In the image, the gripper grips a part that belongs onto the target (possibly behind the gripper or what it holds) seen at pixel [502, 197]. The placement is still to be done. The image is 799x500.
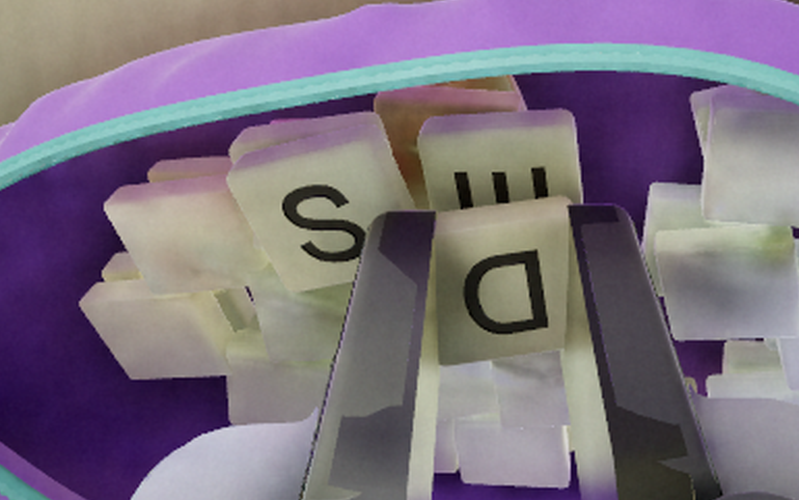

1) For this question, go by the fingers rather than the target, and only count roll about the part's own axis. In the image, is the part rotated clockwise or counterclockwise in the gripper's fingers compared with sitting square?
counterclockwise

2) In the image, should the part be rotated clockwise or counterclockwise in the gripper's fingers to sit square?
clockwise

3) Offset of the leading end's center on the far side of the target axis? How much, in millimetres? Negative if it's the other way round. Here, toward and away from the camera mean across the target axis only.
7.4

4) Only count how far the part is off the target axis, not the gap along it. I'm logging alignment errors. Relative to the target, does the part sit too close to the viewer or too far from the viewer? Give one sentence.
It sits too far from the viewer.

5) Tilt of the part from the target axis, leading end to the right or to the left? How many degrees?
Left, 7 deg

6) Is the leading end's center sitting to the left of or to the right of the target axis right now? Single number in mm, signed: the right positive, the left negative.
1.3

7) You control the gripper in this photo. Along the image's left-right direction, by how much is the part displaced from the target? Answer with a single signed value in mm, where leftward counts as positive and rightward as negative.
-1.3 mm

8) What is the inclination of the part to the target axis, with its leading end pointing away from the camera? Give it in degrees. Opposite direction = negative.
6
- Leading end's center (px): [501, 269]
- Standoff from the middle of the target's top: 4.1 mm
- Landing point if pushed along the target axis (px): [505, 245]
